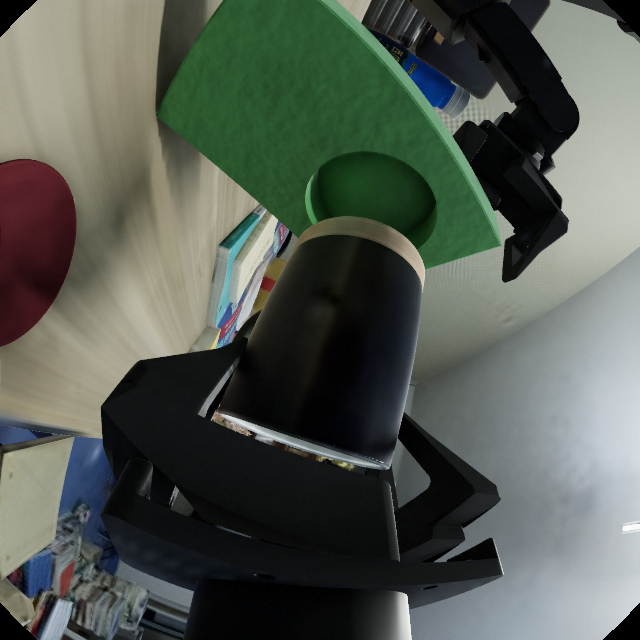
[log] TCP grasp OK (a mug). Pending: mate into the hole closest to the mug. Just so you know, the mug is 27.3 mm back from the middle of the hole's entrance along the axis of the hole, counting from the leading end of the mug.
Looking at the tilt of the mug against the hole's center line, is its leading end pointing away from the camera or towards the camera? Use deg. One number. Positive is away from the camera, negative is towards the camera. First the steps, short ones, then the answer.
Leading end at (358, 265)
50 mm back along its center line: (336, 339)
If it were straight, that would be at (336, 337)
The difference has a component of 1.6 px away from the camera
At about 0.93 px/mm, that's 1.6 / 0.93 = 1.7 mm
Its back end leans asin(1.7 / 50) = 2° that way, so its leading end points towards the camera
=> -2
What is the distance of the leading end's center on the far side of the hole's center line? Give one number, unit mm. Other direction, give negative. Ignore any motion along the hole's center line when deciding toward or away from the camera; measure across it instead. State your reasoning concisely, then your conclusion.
Leading end at (358, 265), hole at (369, 211)
Gap along the axis ≈ 27.3 mm
Pushed straight in, it lands at (367, 235)
Its miss has a component of 22.9 px away from the camera
Scale that way ≈ 1.22 px/mm
Offset = 22.9 / 1.22 = 18.8 mm
=> 18.8
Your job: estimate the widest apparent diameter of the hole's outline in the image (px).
134
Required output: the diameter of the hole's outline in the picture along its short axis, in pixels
105
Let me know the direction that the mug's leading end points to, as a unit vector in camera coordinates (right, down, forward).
[0.30, -0.83, 0.47]
